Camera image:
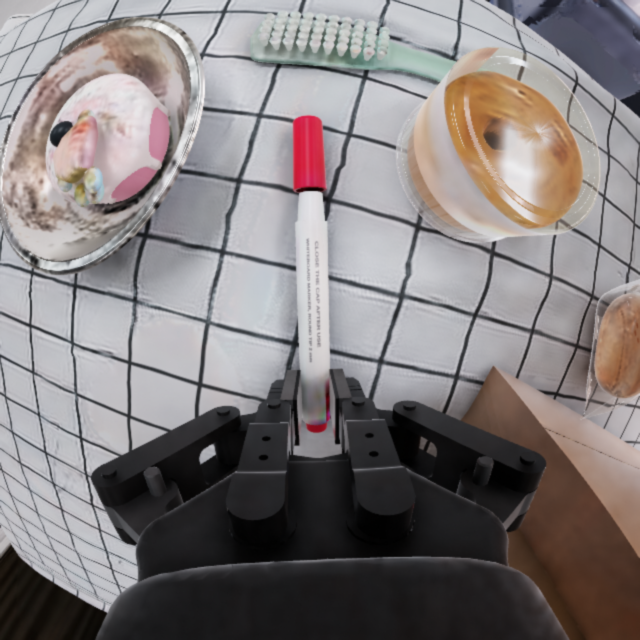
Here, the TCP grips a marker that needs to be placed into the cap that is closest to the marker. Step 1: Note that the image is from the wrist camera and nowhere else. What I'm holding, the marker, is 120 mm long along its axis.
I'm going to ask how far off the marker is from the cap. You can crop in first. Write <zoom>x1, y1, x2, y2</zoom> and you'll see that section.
<zoom>250, 160, 370, 280</zoom>
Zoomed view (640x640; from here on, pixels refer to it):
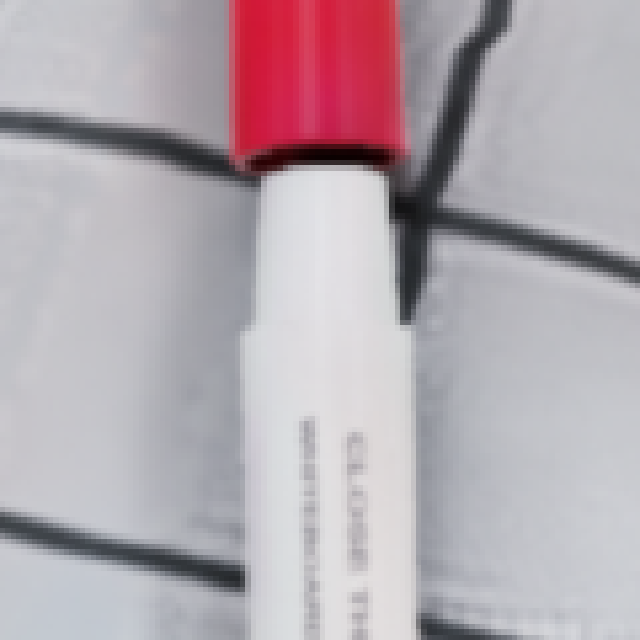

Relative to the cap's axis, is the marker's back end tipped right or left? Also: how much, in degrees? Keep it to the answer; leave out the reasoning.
1° left

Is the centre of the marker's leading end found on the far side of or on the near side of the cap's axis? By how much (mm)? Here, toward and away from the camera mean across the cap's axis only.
Hard to tell from this view: somewhere between 8.0 mm to the near side and 2.0 mm to the far side. I'd look again from closer, or from another side.

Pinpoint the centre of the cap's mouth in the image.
(319, 161)

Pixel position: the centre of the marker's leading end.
(323, 177)

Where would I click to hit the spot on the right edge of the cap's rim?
(394, 158)

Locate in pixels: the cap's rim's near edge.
(318, 144)

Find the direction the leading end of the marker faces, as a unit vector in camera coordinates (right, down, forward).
[-0.02, -0.98, -0.18]

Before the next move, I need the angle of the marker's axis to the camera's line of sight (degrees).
77

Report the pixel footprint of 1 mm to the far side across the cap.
2.3

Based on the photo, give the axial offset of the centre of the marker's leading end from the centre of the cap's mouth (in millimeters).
1.9

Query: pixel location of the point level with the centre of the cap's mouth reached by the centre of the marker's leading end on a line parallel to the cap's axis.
(322, 157)

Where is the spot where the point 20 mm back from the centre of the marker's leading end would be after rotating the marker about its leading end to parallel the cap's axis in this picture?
(331, 397)
